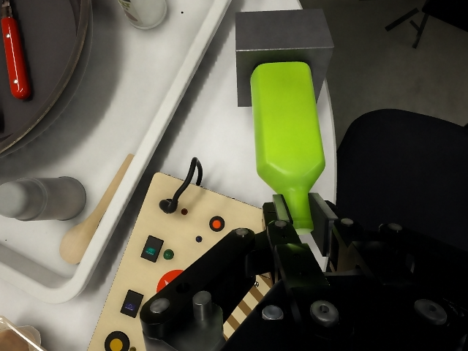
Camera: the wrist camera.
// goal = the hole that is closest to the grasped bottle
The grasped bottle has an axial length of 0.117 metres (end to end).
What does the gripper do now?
Tilt the grasped bottle's rear end 8° towards the camera, pivoting on its leading end. Move the grasped bottle 5.4 mm away from the camera. Then push it straight in.
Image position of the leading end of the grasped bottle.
[279, 76]
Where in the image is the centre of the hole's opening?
[281, 78]
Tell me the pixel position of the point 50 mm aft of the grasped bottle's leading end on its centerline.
[286, 133]
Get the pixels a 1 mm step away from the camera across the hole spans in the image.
1.0
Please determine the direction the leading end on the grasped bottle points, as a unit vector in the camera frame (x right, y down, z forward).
[-0.02, -0.92, 0.38]
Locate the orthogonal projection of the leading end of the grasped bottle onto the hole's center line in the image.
[281, 82]
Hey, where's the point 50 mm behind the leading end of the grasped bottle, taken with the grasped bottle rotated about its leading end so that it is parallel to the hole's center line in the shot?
[286, 127]
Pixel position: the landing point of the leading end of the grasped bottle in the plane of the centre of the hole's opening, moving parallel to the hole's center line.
[279, 73]
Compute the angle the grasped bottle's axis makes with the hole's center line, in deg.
8°
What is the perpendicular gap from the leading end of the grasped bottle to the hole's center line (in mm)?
5.4 mm
